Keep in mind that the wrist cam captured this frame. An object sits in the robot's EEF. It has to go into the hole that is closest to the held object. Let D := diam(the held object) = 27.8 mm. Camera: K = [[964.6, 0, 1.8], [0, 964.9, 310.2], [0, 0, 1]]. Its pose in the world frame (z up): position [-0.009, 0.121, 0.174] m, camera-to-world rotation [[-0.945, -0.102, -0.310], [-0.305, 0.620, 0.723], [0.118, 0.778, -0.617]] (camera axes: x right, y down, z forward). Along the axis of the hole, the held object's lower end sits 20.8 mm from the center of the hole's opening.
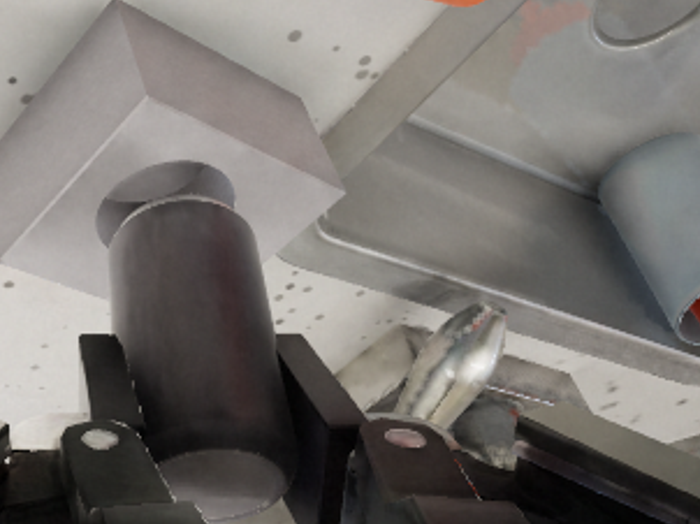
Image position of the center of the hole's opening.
(165,213)
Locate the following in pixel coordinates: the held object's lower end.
(179,240)
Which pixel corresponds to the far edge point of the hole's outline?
(178,255)
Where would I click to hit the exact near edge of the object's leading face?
(165,193)
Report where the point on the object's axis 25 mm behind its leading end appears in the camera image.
(192,341)
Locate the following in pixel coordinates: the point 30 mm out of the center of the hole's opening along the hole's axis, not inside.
(199,322)
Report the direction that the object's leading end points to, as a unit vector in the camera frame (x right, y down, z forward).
[0.03, -0.75, 0.66]
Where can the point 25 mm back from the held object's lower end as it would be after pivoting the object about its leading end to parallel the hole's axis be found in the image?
(212,345)
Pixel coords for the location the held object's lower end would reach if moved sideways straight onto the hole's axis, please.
(188,287)
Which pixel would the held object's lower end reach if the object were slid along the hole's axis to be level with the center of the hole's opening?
(155,165)
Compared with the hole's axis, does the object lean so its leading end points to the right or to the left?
Right
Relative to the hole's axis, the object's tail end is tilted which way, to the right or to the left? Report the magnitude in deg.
7 deg left
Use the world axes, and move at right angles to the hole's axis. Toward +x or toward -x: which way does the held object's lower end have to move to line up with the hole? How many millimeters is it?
8.2 mm -x
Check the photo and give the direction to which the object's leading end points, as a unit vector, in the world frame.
[-0.16, 0.00, -0.99]
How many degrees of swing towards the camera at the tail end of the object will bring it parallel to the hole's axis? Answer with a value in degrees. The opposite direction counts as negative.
-6
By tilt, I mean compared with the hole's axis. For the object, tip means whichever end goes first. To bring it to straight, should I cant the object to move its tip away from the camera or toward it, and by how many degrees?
Tip toward the camera, 6°
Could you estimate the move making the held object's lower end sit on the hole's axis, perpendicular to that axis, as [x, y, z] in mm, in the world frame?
[-8.2, 12.6, 0.0]
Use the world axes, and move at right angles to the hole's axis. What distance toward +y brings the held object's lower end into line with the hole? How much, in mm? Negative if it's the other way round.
12.6
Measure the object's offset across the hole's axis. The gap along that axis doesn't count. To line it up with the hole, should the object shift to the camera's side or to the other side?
the other side
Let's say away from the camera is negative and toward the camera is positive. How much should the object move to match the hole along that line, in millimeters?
-15.0 mm
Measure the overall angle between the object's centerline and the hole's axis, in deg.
9
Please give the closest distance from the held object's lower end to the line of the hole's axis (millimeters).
15.0
